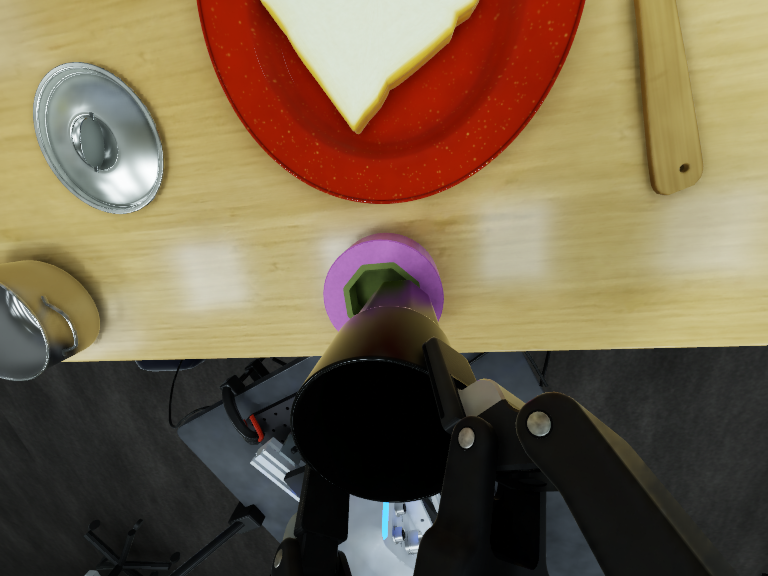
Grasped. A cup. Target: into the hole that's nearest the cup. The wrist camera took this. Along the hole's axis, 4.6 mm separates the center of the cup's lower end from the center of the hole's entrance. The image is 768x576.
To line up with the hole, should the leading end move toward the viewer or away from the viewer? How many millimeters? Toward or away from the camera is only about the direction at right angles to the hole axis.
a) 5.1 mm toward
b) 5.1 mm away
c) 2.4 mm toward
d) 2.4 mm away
c
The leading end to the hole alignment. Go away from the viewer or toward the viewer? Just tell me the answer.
Toward
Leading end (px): [399, 308]
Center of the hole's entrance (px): [382, 300]
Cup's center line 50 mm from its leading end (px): [395, 338]
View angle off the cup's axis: 24°
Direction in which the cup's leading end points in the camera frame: [0.11, -0.33, 0.94]
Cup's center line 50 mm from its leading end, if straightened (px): [396, 338]
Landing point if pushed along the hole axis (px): [399, 306]
